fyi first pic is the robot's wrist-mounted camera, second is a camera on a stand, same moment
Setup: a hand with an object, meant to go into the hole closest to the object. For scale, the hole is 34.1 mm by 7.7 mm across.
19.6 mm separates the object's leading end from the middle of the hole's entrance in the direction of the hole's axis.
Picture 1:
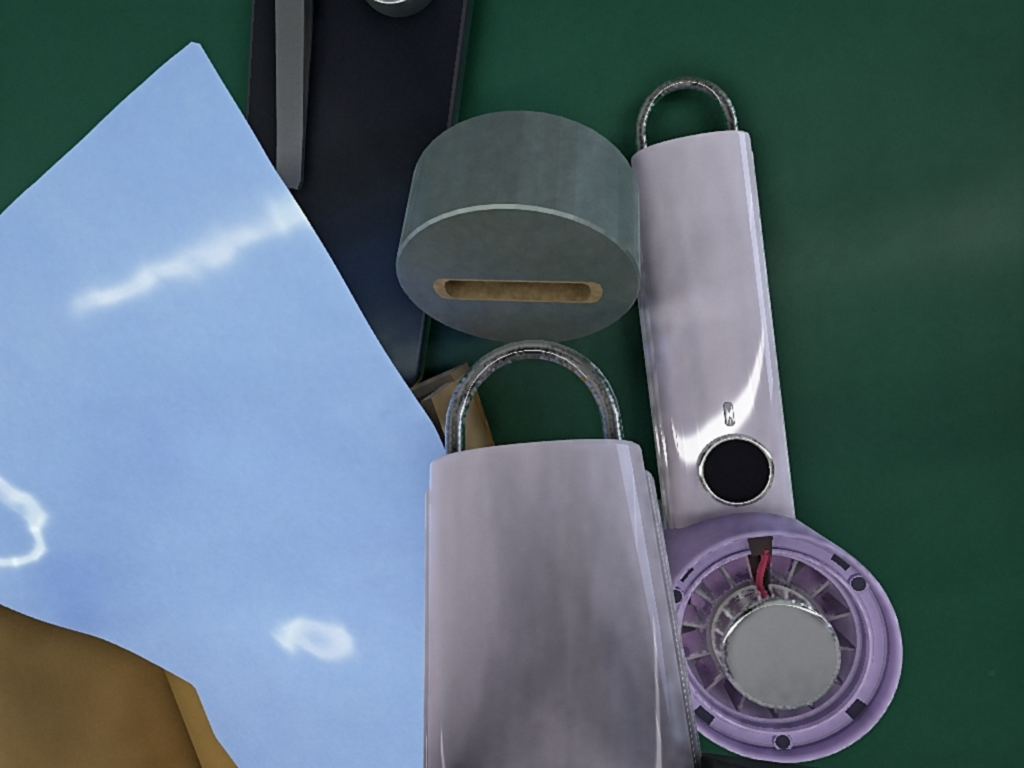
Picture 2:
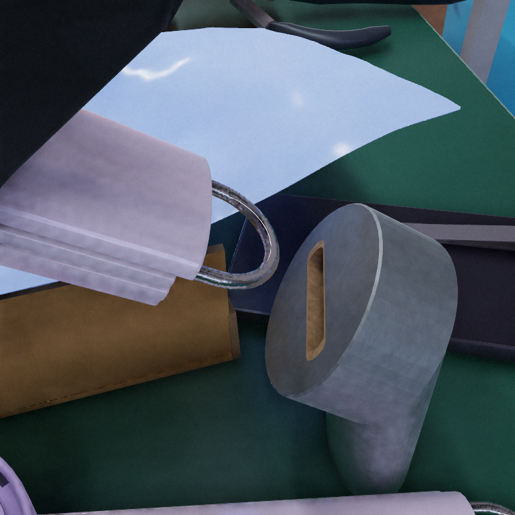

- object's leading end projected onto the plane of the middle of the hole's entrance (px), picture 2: (344, 281)
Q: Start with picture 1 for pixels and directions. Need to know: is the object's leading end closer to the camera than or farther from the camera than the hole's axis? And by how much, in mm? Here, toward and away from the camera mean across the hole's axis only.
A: closer, 13.6 mm
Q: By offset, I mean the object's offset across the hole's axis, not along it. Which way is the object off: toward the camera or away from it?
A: Toward the camera, 13.6 mm.
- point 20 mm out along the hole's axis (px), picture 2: (251, 268)
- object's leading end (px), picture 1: (525, 341)
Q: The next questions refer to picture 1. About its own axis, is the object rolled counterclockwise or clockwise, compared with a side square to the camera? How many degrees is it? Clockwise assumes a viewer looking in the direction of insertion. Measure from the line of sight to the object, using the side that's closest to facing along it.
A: counterclockwise, 2 degrees
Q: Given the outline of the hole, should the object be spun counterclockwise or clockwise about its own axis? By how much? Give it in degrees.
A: clockwise, 1 degree
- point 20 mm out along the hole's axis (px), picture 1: (509, 369)
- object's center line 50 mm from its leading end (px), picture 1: (549, 631)
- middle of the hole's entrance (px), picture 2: (315, 296)
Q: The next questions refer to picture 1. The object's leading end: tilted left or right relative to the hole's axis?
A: left
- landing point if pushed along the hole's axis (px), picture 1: (531, 256)
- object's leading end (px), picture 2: (278, 251)
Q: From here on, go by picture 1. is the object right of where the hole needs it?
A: yes
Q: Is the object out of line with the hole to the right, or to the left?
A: right
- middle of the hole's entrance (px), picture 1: (516, 291)
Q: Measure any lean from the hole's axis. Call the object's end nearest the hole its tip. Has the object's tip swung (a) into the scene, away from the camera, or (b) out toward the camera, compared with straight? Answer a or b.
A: a
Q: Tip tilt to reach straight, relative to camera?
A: 2° toward the camera.
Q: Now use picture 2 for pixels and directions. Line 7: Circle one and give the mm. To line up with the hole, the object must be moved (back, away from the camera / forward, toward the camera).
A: Back, away from the camera, 12.1 mm
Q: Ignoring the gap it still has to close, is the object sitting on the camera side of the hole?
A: Yes
